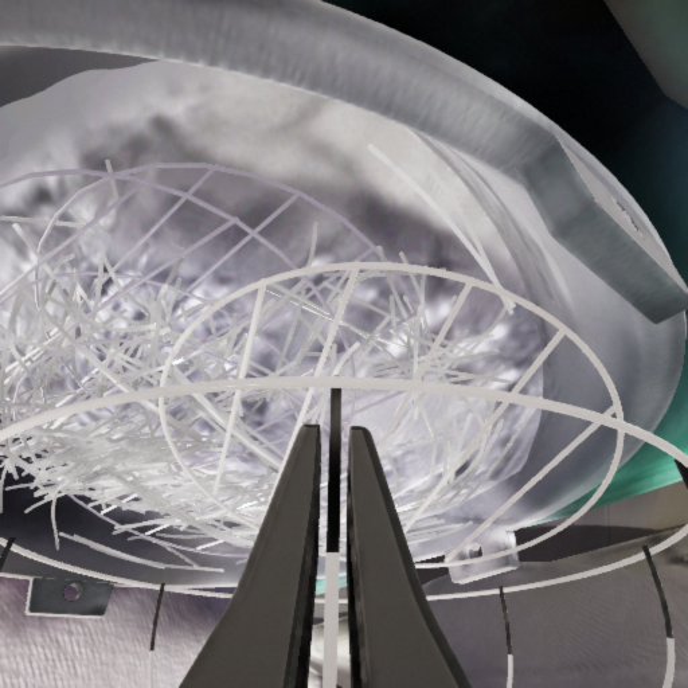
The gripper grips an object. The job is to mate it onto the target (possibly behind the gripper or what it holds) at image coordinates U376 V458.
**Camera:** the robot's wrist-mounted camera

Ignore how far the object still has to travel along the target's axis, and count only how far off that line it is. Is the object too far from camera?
Yes

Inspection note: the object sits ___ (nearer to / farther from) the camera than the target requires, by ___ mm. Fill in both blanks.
Farther from, 12.6 mm

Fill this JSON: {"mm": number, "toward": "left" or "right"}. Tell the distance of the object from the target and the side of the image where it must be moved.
{"mm": 14.5, "toward": "right"}

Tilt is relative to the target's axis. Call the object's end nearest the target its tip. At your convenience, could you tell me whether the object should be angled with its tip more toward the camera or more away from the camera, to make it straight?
Away

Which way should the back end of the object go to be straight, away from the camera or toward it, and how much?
Toward the camera, 14 degrees.

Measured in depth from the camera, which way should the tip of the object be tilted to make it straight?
Away from the camera

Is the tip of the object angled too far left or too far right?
Too far left

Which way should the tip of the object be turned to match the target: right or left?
Right
